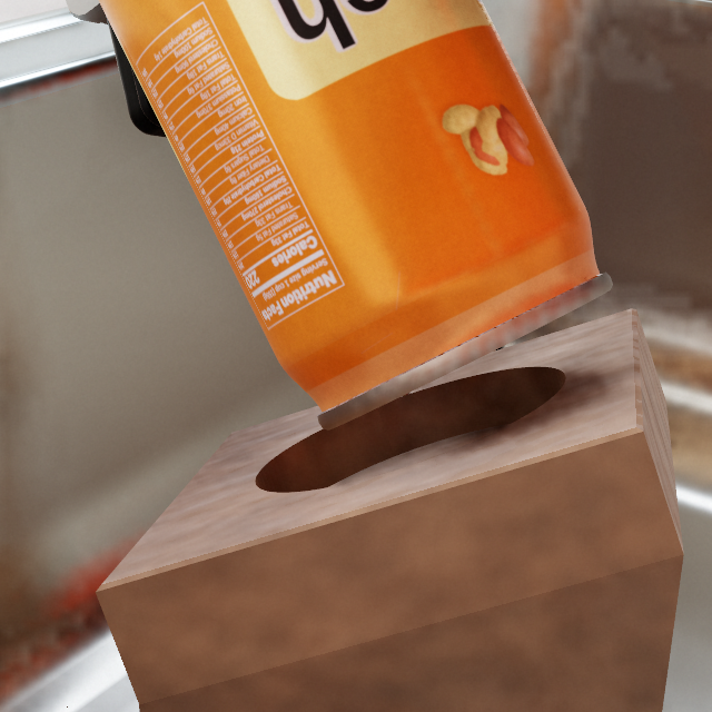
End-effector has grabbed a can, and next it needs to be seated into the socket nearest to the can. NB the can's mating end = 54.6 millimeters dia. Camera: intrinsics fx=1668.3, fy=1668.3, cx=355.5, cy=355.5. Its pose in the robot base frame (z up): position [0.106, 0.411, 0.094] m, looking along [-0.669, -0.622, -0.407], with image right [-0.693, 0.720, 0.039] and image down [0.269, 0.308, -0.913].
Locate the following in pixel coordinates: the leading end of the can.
(468, 360)
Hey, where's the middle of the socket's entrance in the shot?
(409, 426)
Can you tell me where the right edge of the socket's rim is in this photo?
(564, 373)
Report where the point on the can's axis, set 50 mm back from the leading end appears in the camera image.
(332, 88)
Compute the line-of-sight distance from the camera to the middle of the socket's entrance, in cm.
28.6 cm
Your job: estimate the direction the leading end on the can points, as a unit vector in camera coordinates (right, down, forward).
[0.45, 0.89, -0.02]
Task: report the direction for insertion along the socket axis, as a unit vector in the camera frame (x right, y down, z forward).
[0.33, 0.93, 0.16]
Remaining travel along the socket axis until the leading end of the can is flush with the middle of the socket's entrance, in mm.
9 mm
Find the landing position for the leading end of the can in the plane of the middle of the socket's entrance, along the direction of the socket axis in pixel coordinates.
(486, 412)
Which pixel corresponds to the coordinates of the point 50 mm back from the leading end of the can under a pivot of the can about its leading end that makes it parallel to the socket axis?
(368, 67)
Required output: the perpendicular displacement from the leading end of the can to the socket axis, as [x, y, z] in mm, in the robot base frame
[2.5, -14.5, -7.1]
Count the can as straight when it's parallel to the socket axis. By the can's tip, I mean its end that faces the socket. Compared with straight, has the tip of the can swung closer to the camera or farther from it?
closer
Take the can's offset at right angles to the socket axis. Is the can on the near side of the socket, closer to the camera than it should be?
Yes
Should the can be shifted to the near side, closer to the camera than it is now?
No
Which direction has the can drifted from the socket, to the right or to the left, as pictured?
It has drifted to the right.
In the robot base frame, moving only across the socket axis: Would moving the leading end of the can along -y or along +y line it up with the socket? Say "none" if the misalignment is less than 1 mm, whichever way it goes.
-y
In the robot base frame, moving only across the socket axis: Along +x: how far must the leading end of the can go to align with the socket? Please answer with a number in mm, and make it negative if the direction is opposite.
3
